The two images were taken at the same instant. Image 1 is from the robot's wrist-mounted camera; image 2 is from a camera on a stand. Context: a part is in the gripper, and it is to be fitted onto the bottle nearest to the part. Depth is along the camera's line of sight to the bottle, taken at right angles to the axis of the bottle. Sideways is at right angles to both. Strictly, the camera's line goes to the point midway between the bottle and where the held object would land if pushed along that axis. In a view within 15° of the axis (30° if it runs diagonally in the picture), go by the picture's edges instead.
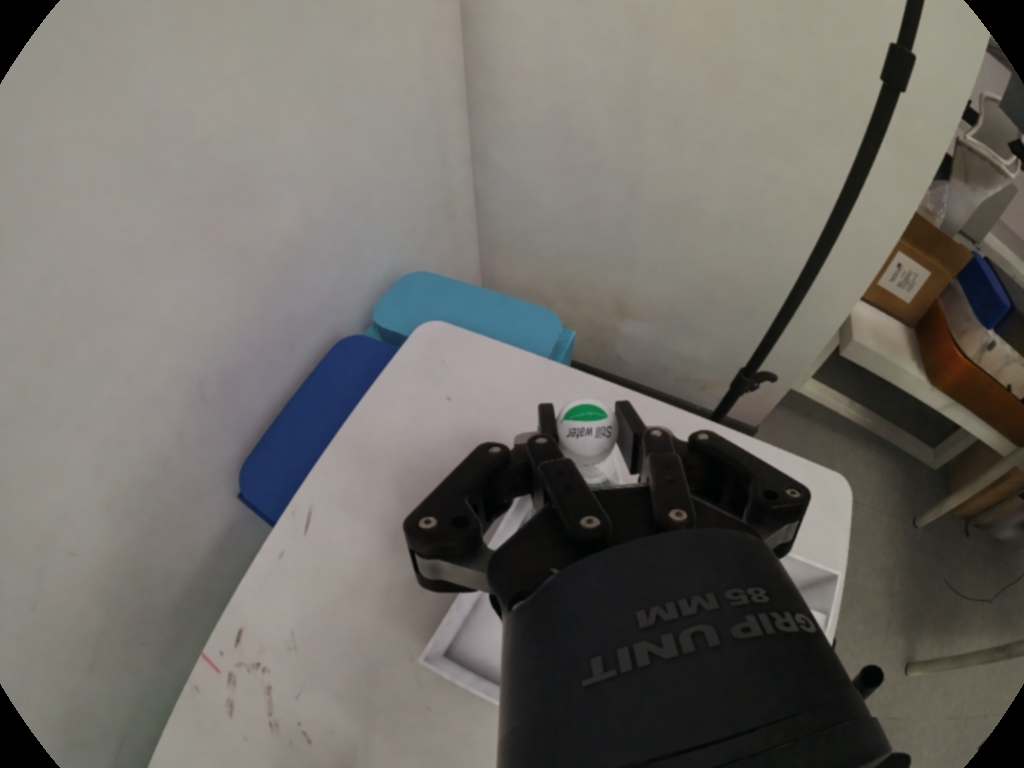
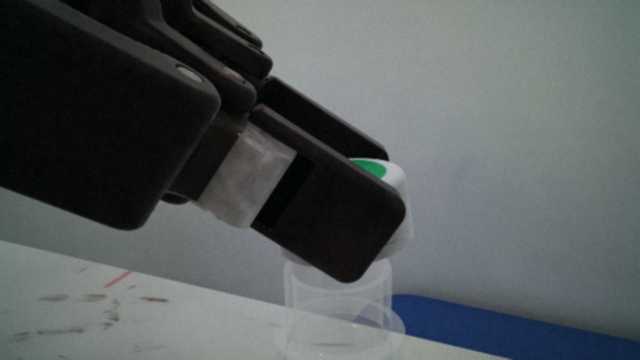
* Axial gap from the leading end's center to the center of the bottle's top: 4.2 mm
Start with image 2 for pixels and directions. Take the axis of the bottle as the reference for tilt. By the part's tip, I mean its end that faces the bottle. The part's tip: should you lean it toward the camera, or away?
away
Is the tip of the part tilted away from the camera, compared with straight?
No
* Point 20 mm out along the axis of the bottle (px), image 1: (601, 426)
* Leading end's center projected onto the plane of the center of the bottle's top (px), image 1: (583, 440)
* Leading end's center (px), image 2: (345, 239)
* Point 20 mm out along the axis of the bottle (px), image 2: (336, 187)
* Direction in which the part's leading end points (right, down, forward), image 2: [0.12, 0.95, 0.29]
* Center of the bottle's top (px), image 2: (337, 266)
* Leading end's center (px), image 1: (584, 437)
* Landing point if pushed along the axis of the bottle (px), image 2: (345, 255)
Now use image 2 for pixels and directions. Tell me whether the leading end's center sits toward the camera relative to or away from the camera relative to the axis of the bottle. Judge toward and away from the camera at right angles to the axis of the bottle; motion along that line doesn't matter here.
Away
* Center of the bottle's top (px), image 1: (594, 444)
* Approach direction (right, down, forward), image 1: [0.01, 0.56, 0.83]
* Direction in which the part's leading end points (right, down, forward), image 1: [0.06, 0.48, 0.88]
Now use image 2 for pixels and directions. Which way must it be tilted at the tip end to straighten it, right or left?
left
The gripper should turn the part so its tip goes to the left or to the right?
So the tip goes to the left.
